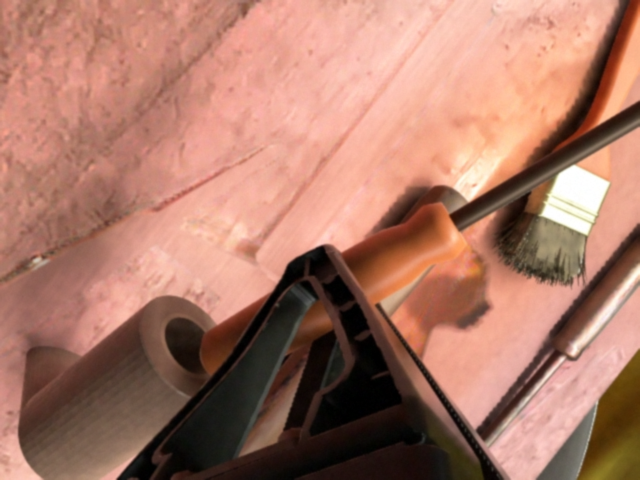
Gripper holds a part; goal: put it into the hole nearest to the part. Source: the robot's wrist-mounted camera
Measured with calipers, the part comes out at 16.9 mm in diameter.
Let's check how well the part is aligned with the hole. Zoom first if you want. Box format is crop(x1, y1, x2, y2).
crop(100, 140, 430, 470)
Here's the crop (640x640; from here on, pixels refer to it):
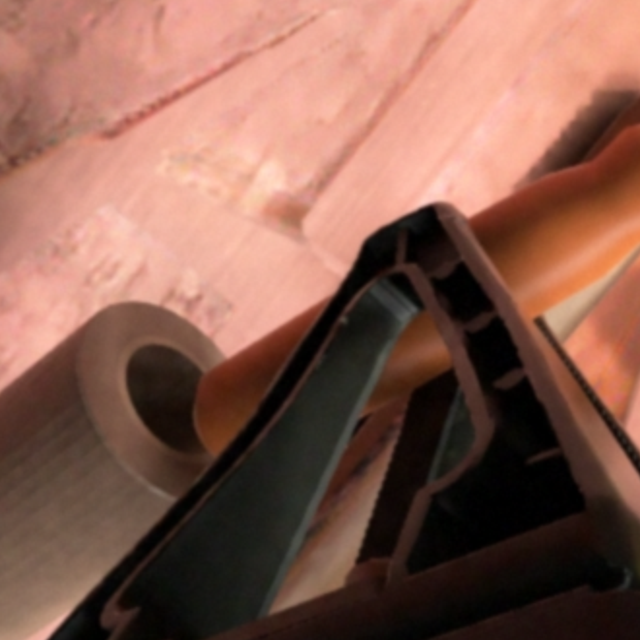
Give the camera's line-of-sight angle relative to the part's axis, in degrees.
58°
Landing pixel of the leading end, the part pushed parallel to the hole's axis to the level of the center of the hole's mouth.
(202, 440)
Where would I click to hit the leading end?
(214, 431)
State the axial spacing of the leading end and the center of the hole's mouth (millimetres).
3 mm
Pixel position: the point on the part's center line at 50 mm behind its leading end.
(505, 263)
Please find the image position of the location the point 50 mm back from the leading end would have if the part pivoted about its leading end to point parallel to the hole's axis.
(480, 240)
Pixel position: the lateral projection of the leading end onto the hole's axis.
(187, 389)
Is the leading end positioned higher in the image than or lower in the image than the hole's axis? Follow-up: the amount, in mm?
lower, 7 mm
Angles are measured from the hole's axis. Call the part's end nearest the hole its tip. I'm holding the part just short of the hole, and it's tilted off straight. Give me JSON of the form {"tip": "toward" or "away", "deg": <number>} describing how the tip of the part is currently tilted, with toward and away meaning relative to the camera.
{"tip": "toward", "deg": 4}
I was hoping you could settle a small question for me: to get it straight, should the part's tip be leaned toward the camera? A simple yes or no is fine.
No
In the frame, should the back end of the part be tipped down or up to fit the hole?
up
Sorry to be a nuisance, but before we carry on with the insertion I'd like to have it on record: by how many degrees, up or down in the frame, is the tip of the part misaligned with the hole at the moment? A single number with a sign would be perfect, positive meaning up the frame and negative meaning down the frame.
+5°
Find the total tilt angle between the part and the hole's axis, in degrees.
7°
